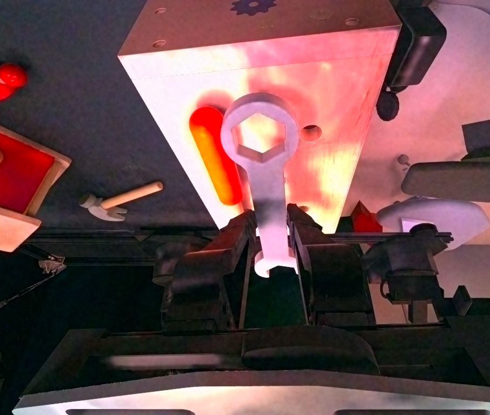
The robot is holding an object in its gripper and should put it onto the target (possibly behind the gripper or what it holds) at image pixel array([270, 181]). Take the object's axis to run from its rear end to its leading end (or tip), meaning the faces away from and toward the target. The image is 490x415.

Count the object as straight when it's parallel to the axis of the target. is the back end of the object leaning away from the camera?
no
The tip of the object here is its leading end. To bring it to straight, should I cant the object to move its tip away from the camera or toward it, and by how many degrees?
Tip toward the camera, 10°
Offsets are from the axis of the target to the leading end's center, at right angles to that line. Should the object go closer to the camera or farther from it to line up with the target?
Farther
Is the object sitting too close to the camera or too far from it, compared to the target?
Too close
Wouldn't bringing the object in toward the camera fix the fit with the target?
No
